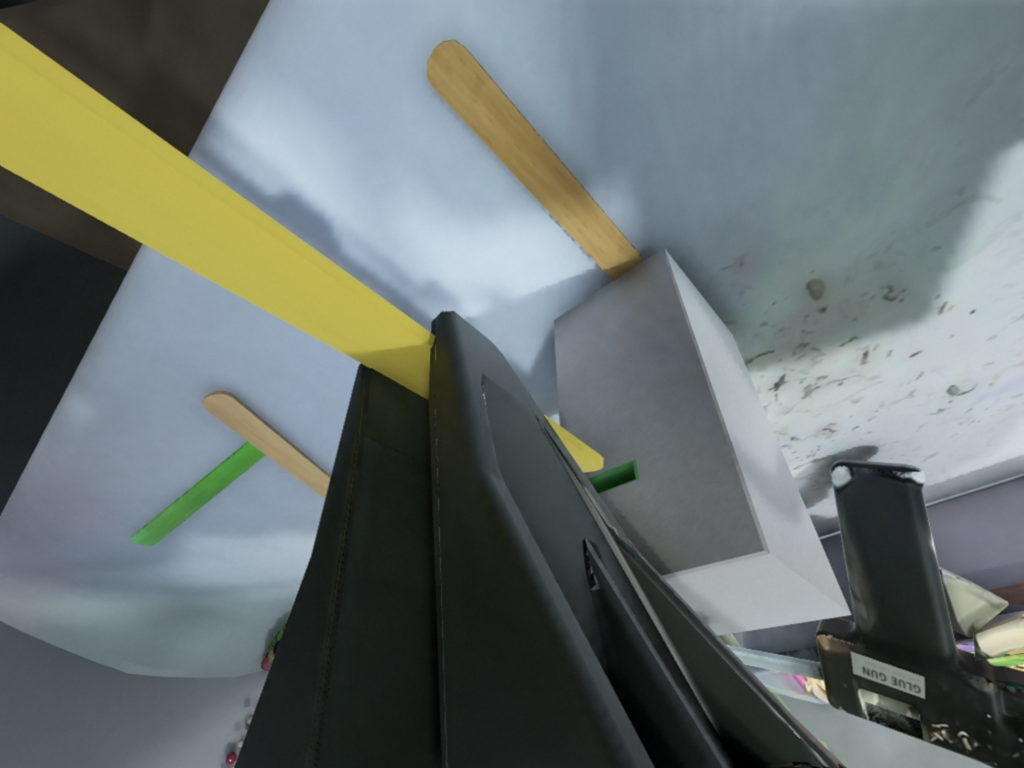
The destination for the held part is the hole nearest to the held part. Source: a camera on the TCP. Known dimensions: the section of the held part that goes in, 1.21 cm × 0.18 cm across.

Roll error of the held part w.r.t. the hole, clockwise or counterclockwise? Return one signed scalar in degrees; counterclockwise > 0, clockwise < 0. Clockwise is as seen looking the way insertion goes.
-12

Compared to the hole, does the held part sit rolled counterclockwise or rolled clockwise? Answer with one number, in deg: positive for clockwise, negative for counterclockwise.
12

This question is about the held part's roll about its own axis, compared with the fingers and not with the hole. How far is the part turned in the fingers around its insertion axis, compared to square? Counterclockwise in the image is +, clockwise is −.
-17°

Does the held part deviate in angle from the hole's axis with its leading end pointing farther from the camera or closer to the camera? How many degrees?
farther, 12 degrees
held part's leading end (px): (586, 468)
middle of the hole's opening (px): (606, 480)
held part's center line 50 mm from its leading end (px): (431, 371)
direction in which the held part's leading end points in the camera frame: [0.58, 0.42, 0.70]
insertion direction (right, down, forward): [0.69, 0.49, 0.54]
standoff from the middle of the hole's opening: 7.6 mm
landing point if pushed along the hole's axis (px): (606, 480)
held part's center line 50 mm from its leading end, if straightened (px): (407, 351)
